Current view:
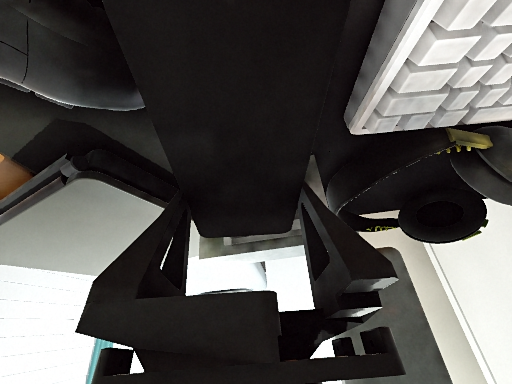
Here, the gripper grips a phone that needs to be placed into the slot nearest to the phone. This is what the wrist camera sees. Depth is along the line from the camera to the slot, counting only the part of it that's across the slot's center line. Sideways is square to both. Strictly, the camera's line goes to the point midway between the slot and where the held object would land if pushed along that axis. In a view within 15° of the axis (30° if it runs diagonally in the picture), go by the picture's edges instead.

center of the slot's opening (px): (268,231)
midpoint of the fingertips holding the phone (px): (243,187)
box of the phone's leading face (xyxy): [205, 224, 286, 239]
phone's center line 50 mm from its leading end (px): (243,197)
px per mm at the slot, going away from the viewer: 1.1
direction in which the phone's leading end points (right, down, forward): [0.00, 0.61, 0.79]
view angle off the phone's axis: 27.7 degrees
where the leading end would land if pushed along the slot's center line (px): (247,234)
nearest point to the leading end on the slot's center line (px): (266,228)
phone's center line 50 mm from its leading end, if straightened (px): (228,206)
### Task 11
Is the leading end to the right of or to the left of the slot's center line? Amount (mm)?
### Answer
left, 16.8 mm
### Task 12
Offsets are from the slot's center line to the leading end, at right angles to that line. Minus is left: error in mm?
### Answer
-16.8 mm
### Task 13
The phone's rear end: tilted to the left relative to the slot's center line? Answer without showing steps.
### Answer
no
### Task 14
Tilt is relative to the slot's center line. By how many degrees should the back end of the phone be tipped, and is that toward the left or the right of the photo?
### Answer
13.7°, toward the left.
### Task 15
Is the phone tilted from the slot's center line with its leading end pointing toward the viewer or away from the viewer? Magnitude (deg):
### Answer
toward, 2.1 degrees
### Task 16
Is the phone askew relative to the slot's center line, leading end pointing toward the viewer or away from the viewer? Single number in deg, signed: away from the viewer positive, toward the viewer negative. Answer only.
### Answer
-2.1
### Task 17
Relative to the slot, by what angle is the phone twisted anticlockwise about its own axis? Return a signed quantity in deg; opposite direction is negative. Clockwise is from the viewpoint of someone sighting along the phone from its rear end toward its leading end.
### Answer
-0.1
